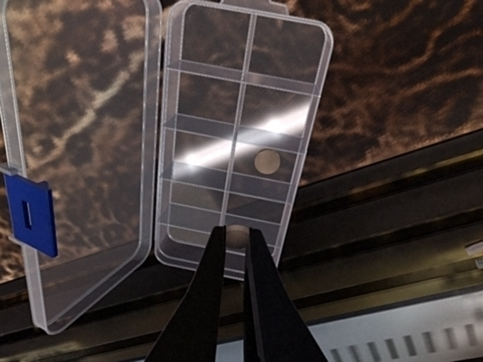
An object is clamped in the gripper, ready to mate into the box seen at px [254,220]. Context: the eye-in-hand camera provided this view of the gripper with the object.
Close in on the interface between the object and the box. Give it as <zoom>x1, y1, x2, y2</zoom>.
<zoom>140, 110, 320, 290</zoom>
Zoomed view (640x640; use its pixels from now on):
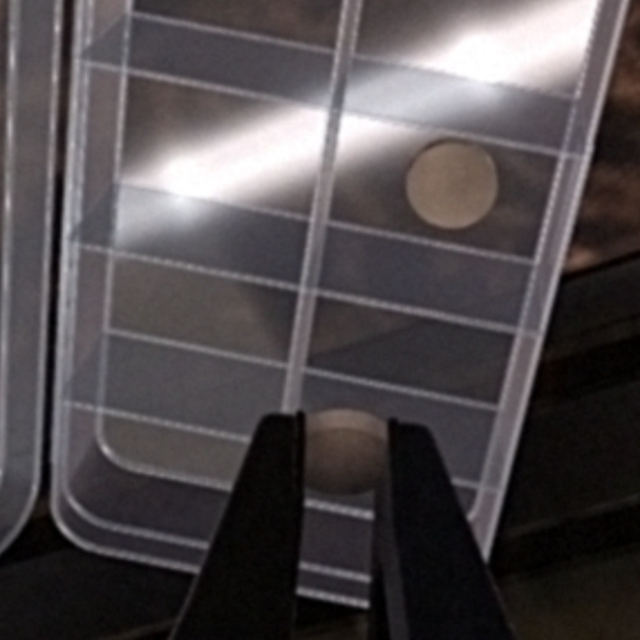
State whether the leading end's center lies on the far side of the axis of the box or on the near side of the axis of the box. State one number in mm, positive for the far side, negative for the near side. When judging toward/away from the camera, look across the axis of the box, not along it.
-9.9
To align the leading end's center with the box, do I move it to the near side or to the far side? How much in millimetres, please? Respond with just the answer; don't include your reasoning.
9.9 mm to the far side
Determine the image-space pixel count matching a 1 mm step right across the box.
7.6
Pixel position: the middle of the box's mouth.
[404, 392]
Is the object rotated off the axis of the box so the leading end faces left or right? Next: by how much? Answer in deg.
10 degrees left
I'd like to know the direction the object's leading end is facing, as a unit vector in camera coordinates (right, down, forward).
[0.00, -0.69, 0.72]
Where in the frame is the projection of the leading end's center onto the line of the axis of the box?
[383, 517]
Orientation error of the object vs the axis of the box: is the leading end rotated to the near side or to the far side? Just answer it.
Near side
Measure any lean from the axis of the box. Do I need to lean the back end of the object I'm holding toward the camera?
Yes.
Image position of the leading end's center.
[342, 435]
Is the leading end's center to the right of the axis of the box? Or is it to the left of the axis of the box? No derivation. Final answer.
Left
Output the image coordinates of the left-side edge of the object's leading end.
[287, 431]
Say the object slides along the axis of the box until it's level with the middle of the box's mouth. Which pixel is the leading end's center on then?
[369, 318]
